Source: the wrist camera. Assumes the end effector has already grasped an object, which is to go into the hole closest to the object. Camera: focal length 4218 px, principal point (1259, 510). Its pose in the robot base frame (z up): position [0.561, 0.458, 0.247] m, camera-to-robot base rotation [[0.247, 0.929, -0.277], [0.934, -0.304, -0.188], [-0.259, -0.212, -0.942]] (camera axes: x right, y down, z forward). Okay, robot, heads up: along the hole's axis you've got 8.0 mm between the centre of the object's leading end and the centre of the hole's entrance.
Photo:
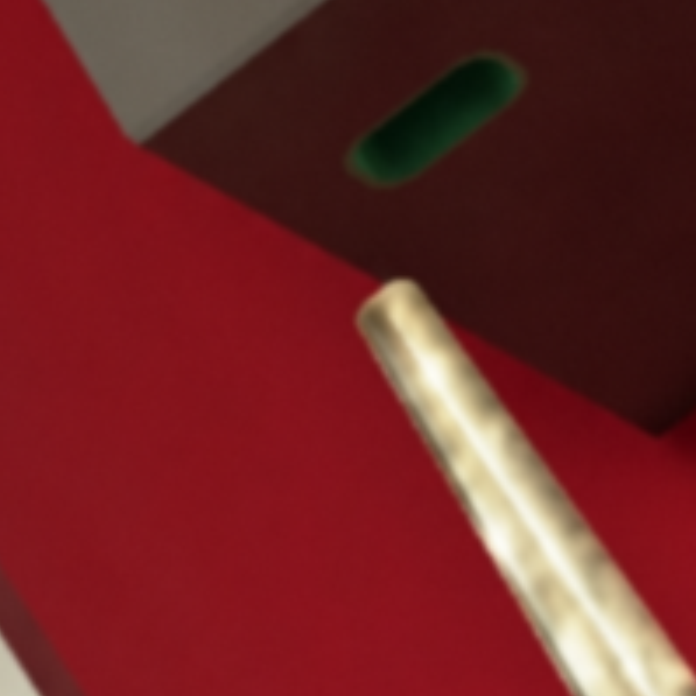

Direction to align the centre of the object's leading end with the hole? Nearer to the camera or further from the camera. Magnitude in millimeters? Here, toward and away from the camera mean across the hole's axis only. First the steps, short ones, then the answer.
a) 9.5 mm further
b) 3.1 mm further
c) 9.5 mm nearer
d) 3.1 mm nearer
Leading end at (381, 297), hole at (436, 120)
Gap along the axis ≈ 8.0 mm
Pushed straight in, it lands at (298, 163)
Its miss has a component of 34.3 px nearer to the camera
Scale that way ≈ 11.01 px/mm
Offset = 34.3 / 11.01 = 3.1 mm
=> b
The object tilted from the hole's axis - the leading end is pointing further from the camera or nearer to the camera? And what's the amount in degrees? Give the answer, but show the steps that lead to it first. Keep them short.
Leading end at (381, 297)
10 mm back along its center line: (486, 458)
If it were straight, that would be at (490, 470)
The difference has a component of 11.7 px nearer to the camera
At about 9.79 px/mm, that's 11.7 / 9.79 = 1.2 mm
Its rear end leans asin(1.2 / 10) = 7° that way, so its leading end points further from the camera
=> 7° further
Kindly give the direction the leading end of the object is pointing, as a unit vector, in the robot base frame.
[-0.92, -0.37, -0.11]
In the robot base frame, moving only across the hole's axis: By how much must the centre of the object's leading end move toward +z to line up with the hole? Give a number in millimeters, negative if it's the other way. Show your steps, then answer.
Move to the right ≈ 6.3 mm, along [-0.32, 0.92, -0.23]
Move further from the camera ≈ 3.1 mm, along [0.07, -0.21, -0.97]
z: 6.3 × -0.23 + 3.1 × -0.97 = -4.5 mm
=> -4.5
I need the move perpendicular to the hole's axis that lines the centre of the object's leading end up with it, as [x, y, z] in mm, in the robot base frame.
[-1.8, 5.1, -4.5]
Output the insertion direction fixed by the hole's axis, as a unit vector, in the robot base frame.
[-0.94, -0.33, 0.00]
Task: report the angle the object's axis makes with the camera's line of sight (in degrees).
55
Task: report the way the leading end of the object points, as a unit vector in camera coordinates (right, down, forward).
[-0.54, -0.72, 0.43]
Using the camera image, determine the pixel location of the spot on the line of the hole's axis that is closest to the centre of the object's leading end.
(520, 251)
